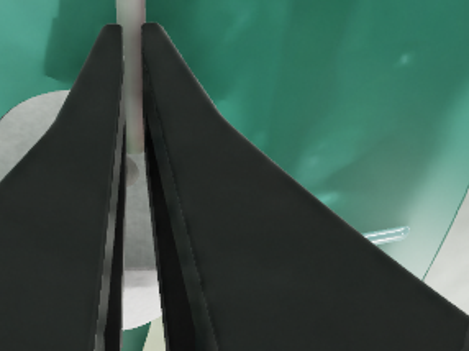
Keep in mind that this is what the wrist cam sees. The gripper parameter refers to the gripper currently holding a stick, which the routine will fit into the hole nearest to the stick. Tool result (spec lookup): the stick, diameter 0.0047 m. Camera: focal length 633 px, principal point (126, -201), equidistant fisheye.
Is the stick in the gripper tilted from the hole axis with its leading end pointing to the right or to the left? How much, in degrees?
16.5° right
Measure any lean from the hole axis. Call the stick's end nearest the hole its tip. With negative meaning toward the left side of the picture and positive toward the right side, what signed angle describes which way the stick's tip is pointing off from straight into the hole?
+16.5°
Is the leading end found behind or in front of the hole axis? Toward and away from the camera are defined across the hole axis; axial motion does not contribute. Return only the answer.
In front
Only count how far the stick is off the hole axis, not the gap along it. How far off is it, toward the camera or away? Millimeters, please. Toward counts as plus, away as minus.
+1.2 mm
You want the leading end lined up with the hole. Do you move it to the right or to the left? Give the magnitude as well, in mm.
2.4 mm left
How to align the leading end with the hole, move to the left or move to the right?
Left
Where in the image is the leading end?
(134, 147)
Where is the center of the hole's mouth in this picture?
(112, 168)
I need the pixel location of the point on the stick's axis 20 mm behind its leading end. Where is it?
(132, 65)
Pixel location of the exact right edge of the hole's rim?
(138, 177)
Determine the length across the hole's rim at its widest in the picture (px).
54
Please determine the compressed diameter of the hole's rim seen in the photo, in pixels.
36
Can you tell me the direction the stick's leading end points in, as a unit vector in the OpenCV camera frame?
[0.03, 0.98, 0.22]
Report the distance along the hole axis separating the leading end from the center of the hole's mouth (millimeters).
8.7
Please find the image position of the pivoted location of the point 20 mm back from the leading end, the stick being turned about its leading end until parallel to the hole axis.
(166, 68)
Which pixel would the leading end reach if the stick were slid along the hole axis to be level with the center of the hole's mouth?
(122, 176)
